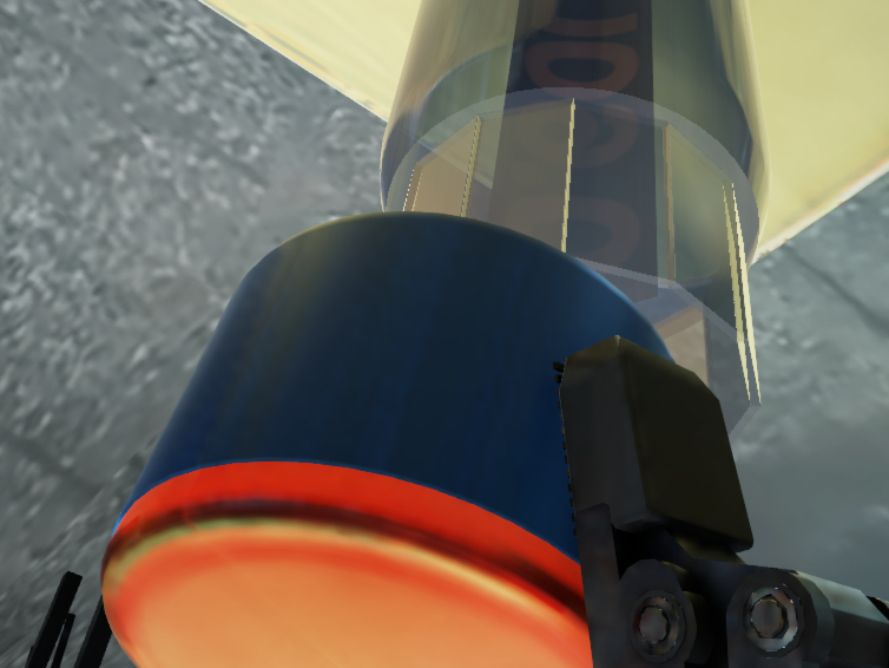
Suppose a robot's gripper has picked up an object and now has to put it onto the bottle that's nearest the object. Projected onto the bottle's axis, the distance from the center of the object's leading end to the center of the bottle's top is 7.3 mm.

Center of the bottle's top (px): [557, 391]
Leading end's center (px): [450, 391]
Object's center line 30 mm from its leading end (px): [390, 591]
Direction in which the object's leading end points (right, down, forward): [0.22, -0.62, 0.75]
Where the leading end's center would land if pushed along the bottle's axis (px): [456, 349]
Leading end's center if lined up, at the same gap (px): [554, 434]

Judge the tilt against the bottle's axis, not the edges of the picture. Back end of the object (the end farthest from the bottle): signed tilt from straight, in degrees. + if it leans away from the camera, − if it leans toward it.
-4.1°

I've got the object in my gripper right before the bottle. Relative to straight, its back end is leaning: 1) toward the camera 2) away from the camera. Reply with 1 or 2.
1

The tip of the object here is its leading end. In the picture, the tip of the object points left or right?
right

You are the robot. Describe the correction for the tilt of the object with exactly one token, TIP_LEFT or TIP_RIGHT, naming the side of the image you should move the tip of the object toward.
TIP_LEFT

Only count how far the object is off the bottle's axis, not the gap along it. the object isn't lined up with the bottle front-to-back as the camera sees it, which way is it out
forward, toward the camera

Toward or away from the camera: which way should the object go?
Away from the camera
